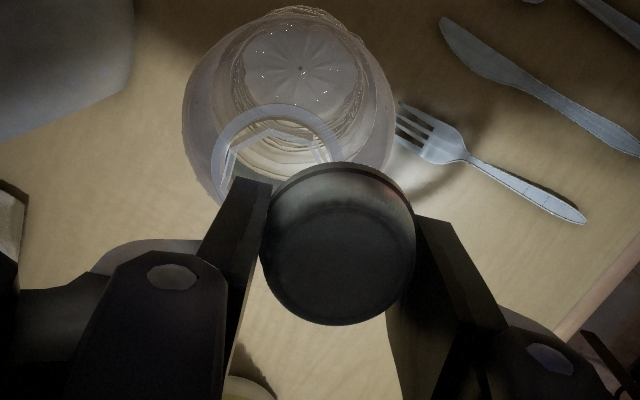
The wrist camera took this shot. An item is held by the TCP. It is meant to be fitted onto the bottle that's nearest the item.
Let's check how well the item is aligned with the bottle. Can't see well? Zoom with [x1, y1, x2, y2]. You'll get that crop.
[120, 0, 460, 340]
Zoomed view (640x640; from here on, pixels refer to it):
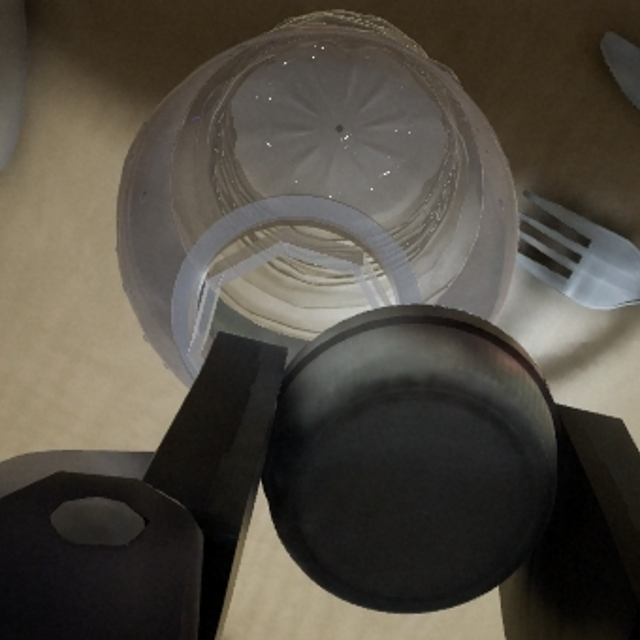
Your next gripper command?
Shift the item 12.7 mm left and 3.9 mm to the near side. Then slide it straight on.
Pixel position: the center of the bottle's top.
(293, 346)
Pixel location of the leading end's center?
(408, 443)
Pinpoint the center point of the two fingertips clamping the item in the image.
(402, 453)
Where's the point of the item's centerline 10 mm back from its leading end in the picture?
(412, 495)
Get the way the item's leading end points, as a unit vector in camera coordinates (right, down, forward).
[0.00, -0.40, 0.91]
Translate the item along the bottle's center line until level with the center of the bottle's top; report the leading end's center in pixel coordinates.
(401, 381)
